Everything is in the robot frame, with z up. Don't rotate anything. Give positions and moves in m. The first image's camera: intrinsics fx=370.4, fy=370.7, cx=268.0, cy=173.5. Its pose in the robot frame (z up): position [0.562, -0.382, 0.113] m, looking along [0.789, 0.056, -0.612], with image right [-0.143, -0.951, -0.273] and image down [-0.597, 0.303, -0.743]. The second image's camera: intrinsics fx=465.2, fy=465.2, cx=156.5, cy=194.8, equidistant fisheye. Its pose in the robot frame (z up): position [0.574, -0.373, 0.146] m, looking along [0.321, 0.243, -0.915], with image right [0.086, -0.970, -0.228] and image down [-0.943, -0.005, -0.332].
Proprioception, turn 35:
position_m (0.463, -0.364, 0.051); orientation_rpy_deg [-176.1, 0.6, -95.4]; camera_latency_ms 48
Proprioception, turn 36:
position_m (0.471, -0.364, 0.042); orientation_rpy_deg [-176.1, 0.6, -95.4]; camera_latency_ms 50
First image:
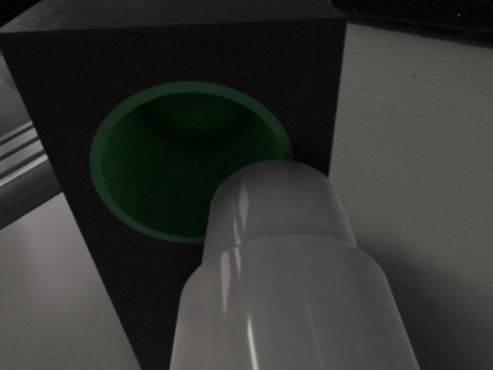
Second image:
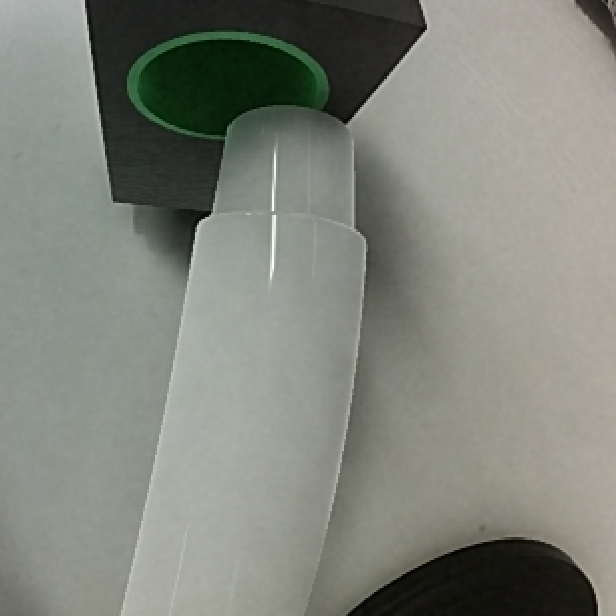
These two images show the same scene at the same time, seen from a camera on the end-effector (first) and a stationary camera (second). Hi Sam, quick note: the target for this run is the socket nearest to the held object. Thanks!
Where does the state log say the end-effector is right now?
(0.471, -0.364, 0.042)
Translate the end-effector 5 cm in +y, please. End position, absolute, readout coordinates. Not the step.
(0.471, -0.314, 0.042)
